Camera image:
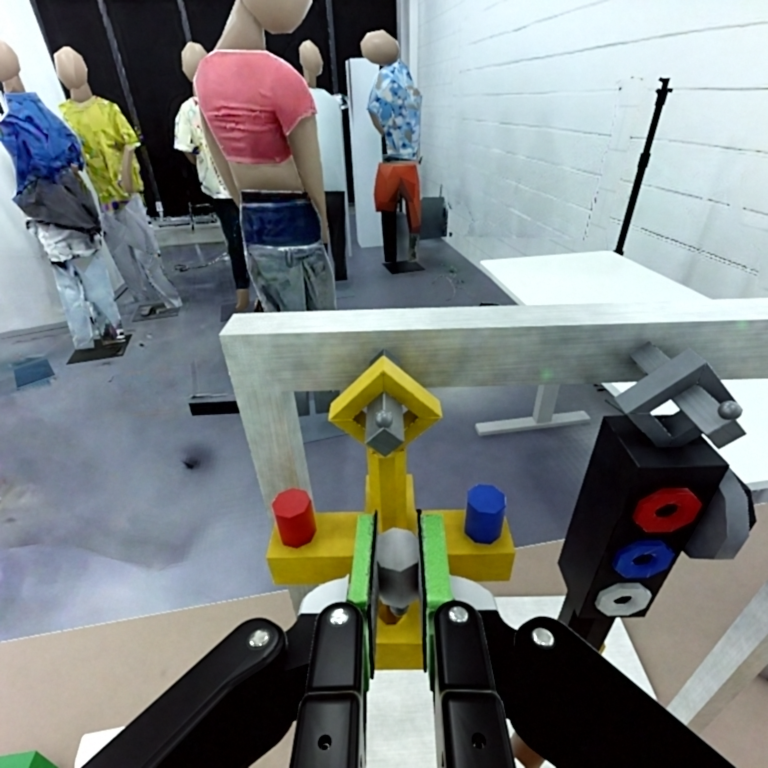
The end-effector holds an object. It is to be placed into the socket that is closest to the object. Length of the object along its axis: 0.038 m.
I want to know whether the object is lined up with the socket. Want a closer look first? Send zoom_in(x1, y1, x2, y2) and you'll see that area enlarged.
zoom_in(340, 550, 440, 650)
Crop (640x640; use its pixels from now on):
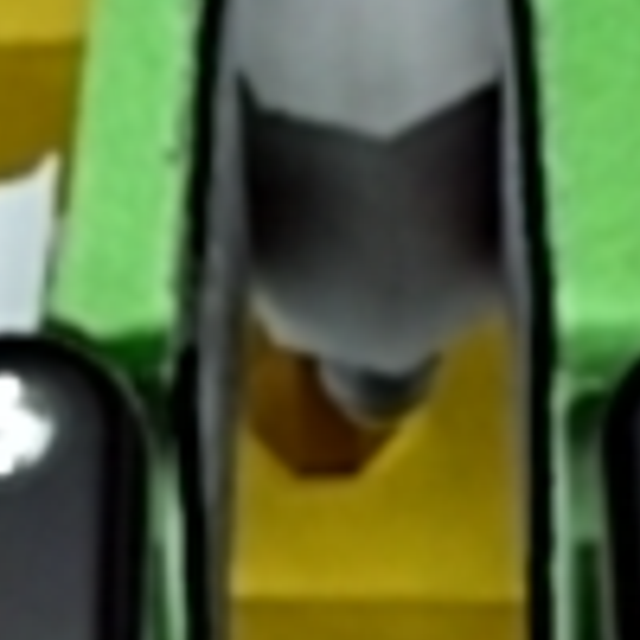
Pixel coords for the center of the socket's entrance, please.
(325, 388)
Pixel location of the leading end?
(381, 401)
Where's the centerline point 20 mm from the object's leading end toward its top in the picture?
(373, 196)
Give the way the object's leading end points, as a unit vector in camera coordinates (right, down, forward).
[0.04, 0.84, 0.53]
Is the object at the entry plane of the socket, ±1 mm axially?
No
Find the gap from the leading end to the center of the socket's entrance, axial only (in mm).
3.3
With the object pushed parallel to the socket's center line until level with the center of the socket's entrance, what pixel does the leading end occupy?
(382, 431)
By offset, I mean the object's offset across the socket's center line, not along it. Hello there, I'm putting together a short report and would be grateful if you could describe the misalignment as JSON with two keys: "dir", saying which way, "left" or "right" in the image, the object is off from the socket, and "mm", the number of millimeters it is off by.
{"dir": "right", "mm": 3.3}
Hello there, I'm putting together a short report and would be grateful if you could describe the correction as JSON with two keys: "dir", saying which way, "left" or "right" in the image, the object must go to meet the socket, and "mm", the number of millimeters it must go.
{"dir": "left", "mm": 3.3}
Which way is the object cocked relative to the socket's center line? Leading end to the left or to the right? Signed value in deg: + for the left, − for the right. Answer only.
-1
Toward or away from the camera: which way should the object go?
Away from the camera
